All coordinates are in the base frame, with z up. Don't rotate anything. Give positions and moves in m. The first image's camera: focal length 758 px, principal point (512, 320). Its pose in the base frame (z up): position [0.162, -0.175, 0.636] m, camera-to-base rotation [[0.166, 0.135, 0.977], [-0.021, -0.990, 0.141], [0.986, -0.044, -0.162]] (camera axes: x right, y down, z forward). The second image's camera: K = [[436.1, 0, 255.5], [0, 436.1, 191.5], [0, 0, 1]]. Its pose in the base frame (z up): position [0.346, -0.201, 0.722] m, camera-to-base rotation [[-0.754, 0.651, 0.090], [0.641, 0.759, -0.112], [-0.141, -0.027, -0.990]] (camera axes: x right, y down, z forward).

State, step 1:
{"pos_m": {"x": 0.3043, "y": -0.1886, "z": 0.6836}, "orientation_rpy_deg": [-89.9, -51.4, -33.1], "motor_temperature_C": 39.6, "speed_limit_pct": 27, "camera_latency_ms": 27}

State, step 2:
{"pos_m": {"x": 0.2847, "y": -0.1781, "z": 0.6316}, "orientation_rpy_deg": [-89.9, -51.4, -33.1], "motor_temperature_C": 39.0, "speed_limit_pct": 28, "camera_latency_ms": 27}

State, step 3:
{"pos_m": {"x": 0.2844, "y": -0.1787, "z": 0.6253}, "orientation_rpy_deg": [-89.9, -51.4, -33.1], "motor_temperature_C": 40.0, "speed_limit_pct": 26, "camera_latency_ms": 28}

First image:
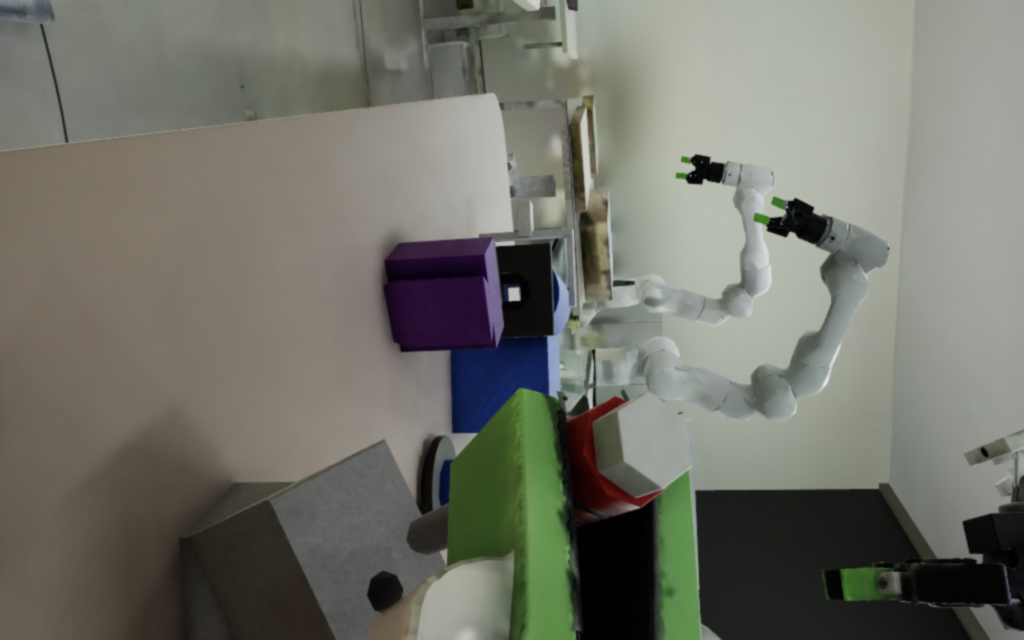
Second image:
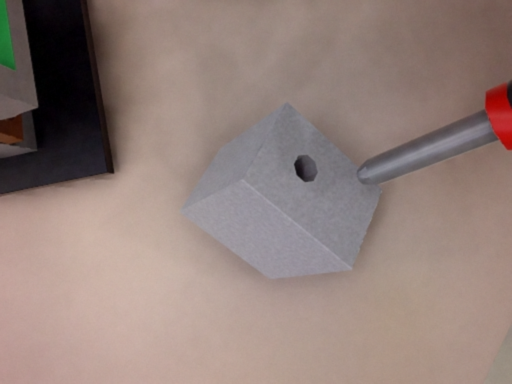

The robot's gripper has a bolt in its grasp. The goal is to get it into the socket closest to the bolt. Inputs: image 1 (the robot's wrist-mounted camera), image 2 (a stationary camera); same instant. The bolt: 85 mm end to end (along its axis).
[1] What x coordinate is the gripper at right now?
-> 0.2844
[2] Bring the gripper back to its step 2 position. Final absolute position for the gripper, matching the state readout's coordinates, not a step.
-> {"x": 0.2847, "y": -0.1781, "z": 0.6316}
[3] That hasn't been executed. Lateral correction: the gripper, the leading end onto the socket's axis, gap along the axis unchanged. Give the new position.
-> {"x": 0.2840, "y": -0.1880, "z": 0.6281}
